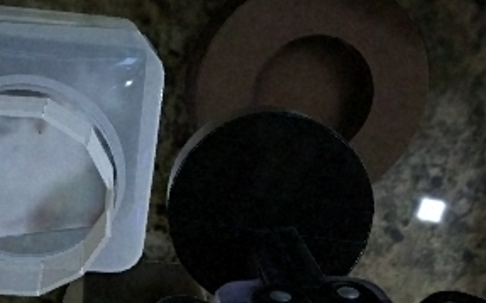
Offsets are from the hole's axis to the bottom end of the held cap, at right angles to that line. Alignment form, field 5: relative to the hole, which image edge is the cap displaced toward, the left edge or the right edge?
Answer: Left edge
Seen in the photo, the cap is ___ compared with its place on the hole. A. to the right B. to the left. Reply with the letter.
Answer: B
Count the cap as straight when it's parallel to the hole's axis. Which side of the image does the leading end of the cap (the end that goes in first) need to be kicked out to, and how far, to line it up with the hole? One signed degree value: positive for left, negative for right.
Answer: 6°
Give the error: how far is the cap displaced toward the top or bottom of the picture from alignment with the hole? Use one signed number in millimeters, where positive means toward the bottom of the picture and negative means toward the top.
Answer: +11 mm
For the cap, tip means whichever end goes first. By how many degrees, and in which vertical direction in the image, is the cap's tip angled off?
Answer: 6° down
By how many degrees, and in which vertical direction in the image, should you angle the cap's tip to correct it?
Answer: 6° up
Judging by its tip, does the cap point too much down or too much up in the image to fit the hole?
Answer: down
